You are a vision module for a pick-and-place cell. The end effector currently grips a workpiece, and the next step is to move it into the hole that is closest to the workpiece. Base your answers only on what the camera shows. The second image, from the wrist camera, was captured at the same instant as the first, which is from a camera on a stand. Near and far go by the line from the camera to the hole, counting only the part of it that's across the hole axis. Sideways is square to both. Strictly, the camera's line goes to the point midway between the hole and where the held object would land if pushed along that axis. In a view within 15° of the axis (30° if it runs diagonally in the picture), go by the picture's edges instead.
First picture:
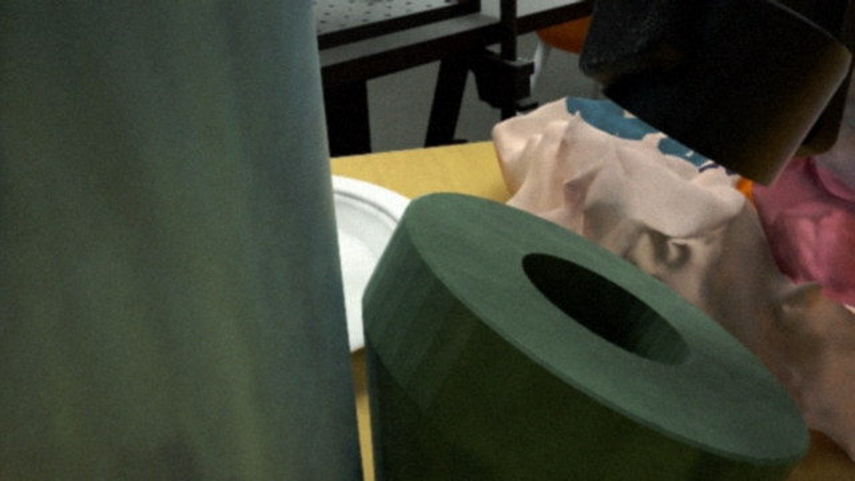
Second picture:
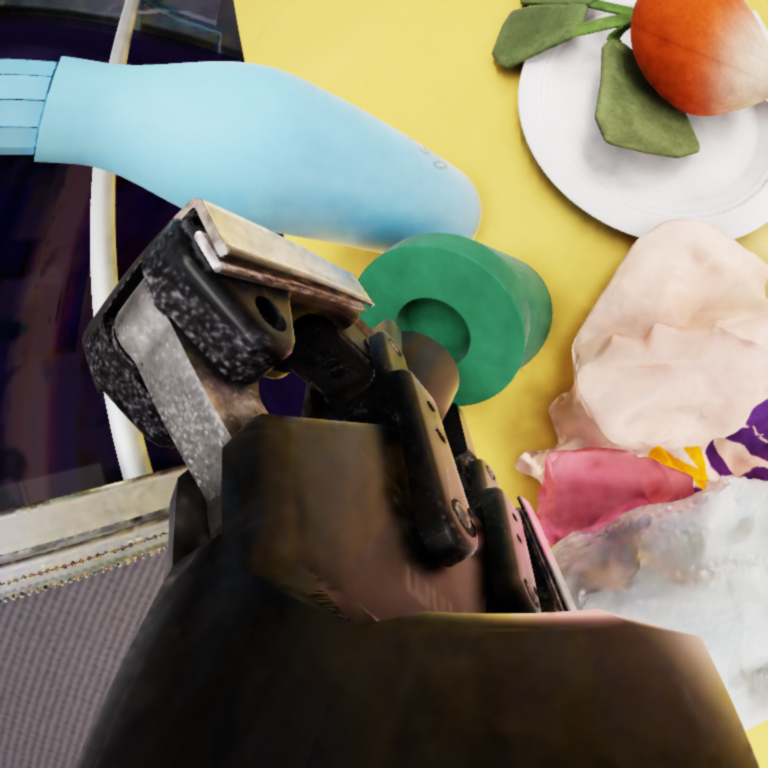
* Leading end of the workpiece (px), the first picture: (683,138)
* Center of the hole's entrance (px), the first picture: (606,305)
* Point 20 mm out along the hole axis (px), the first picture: (659,221)
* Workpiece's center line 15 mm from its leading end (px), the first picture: (728,69)
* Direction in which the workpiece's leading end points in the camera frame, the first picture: [-0.47, 0.83, 0.31]
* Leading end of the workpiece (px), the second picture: (414,370)
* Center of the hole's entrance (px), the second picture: (431,334)
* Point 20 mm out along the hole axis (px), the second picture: (416,356)
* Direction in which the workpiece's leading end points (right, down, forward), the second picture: [0.42, -0.60, 0.68]
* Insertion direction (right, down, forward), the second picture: [0.43, -0.58, 0.69]
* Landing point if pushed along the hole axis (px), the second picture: (442,328)
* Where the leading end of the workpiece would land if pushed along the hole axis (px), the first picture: (591,288)
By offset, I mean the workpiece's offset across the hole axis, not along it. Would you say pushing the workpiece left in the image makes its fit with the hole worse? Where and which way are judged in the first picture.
Yes
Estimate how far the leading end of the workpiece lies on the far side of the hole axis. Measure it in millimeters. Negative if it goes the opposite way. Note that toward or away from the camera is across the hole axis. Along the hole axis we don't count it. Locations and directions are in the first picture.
5.1
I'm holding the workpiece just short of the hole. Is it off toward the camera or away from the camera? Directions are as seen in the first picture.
It's off away from the camera.
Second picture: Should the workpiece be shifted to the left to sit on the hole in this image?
Yes
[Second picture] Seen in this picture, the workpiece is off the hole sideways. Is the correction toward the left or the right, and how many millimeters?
Toward the left, 2.6 mm
